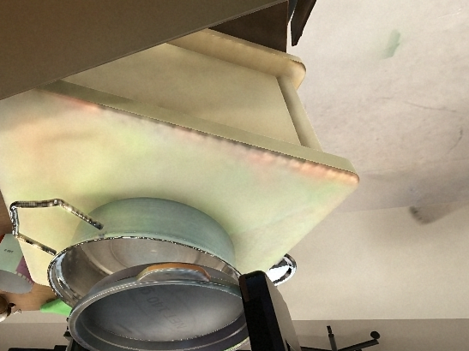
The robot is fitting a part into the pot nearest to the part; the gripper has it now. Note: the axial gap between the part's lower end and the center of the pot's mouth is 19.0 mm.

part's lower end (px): (165, 309)
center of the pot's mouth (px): (147, 298)
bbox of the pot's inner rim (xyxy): [51, 239, 246, 332]
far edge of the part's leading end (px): (160, 341)
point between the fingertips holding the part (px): (167, 296)
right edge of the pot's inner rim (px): (242, 309)
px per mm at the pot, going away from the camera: 0.9
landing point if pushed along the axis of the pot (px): (169, 266)
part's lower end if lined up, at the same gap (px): (142, 335)

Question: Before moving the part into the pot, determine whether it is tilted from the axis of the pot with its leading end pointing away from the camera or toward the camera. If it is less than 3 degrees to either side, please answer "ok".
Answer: away

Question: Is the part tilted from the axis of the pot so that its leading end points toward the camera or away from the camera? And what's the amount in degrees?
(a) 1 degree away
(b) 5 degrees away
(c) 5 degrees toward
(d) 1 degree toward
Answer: b

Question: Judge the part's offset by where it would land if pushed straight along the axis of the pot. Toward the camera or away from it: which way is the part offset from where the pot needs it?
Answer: Toward

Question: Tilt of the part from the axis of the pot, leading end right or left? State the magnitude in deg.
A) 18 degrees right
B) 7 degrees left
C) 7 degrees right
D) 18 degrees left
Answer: B

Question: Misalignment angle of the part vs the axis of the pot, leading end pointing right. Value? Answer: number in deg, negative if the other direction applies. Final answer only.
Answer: -7

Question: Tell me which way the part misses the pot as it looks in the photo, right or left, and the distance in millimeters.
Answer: Right, 8.2 millimeters

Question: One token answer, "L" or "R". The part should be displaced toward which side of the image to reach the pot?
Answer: L
